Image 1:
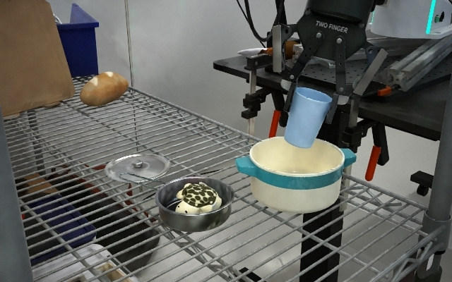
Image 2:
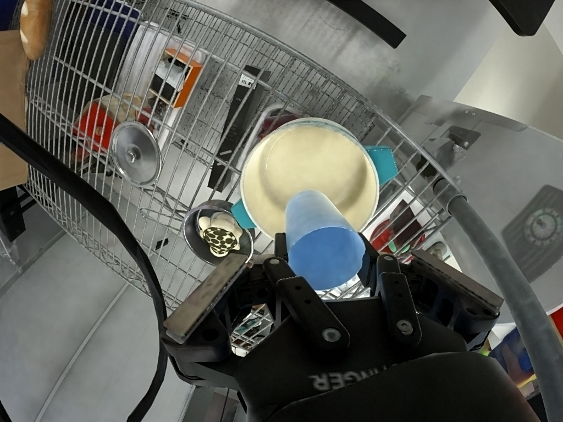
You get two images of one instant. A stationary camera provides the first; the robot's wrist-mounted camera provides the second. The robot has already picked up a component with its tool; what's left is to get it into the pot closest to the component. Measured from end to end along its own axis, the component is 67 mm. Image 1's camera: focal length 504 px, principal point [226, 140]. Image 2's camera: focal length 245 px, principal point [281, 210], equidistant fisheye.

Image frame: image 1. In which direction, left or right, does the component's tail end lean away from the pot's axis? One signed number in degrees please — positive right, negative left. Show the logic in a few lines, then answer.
Leading end at [297, 142]
50 mm back along its center line: [309, 106]
If it were straight, that would be at [299, 105]
The difference has a component of 9.8 px right
At about 0.81 px/mm, that's 9.8 / 0.81 = 12.1 mm
Its tail end leans asin(12.1 / 50) = 14° that way, so its leading end points left
So: 14
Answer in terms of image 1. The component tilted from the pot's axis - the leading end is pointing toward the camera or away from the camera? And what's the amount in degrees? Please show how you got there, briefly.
If it were straight, the component would be seen about 67° from end-on
It's seen about 70° from end-on
Its tail end leans 70 - 67 = 3° away from the camera, so its leading end points toward the camera
So: toward, 3°
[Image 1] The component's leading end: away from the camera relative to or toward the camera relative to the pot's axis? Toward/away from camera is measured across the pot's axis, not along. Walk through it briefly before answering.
Image 1: leading end at [297, 142], pot at [296, 153]
Image 2: leading end at [308, 210], pot at [308, 195]
Let g be the gap along the axis, d the offset away from image 1's camera, and s the offset to the right in image 1
s ≈ 0.7 mm
In image 1 it looks 14.7 mm out along the axis: 0.91 g + 0.41 d = 14.7
In image 2 it looks 12.6 mm out along the axis: 0.45 g - 0.87 d - 0.18 s = 12.6
Solving: g = 18.4 mm, d = -5.1 mm
So: toward
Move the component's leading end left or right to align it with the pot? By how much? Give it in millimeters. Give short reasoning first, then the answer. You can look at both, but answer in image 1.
Leading end at [297, 142], pot at [296, 153]
Gap along the axis ≈ 18.4 mm
Pushed straight in, it lands at [297, 155]
Its miss has a component of 0.5 px right
Scale that way ≈ 0.77 px/mm
Offset = 0.5 / 0.77 = 0.6 mm
So: left, 0.6 mm
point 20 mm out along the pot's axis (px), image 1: [297, 139]
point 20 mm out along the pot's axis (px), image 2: [306, 206]
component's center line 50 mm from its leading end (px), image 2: [321, 246]
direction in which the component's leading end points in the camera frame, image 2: [-0.07, -0.45, 0.89]
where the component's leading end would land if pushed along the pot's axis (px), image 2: [309, 200]
